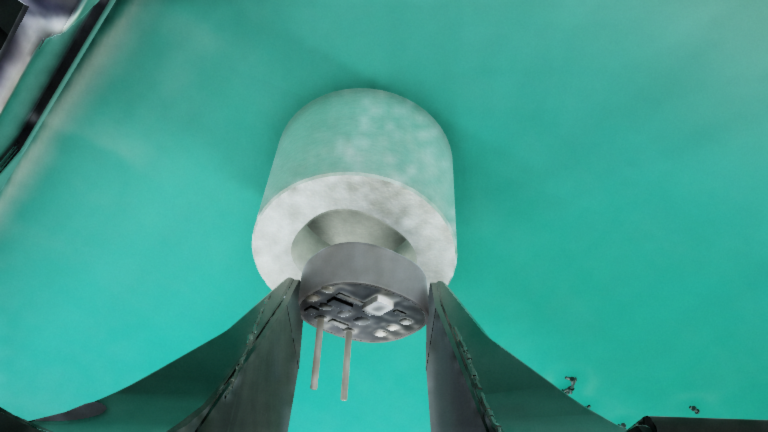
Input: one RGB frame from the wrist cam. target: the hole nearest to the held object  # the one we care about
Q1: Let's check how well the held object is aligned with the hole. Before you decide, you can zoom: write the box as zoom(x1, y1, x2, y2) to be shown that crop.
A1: zoom(200, 70, 540, 410)
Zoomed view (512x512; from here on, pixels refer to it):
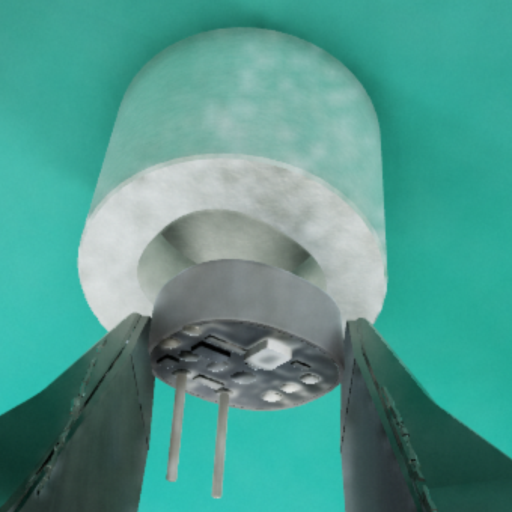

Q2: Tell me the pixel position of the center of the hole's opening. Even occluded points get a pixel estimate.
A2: [231, 282]

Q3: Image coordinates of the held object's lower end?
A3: [248, 304]

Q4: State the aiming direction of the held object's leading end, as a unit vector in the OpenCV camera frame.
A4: [0.04, -0.82, 0.57]

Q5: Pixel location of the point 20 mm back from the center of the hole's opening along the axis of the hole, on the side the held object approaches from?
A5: [220, 380]

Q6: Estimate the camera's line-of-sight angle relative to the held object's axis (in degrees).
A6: 60

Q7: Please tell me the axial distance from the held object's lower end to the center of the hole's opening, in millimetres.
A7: 7.4

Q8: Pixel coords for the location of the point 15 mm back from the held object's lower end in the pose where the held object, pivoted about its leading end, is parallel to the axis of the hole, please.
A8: [241, 381]

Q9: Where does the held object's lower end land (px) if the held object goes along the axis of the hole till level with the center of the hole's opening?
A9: [252, 270]

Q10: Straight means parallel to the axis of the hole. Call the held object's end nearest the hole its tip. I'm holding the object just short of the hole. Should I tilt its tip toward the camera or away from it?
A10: Away from the camera.

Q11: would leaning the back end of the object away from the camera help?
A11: no

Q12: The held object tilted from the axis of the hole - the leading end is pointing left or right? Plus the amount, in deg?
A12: 2 deg left

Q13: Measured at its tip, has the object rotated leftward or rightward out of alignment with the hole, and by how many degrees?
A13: Leftward, 2°

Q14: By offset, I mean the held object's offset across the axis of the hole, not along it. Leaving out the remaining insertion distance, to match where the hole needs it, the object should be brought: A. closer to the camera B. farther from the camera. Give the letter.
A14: B

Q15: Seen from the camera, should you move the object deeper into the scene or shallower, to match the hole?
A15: Deeper

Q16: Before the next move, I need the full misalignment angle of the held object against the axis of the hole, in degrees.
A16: 16
